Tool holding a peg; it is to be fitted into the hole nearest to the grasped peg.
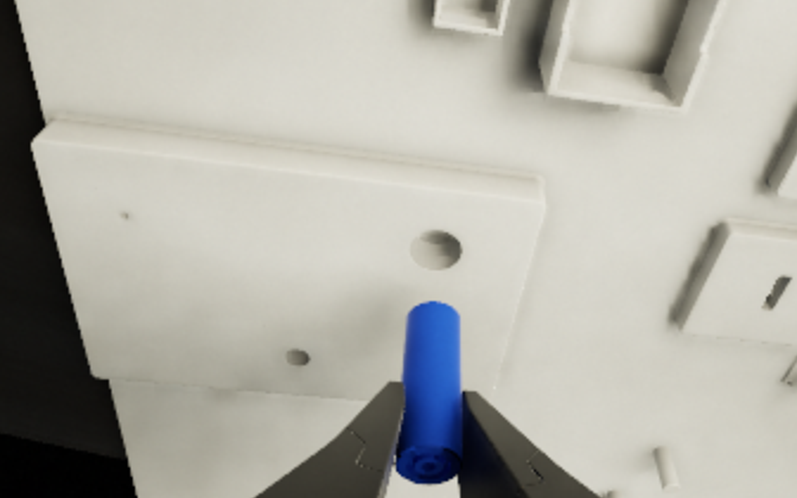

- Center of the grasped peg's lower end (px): (433, 319)
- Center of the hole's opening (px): (435, 251)
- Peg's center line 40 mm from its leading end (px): (429, 435)
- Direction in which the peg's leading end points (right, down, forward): [-0.03, -0.58, 0.81]
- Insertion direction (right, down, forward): [-0.02, -0.60, 0.80]
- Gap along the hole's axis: 25 mm
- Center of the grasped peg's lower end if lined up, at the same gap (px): (433, 306)
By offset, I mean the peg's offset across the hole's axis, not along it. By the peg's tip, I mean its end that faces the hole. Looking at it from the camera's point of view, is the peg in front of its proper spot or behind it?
behind
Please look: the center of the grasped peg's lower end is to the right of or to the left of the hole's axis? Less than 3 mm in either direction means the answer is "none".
none
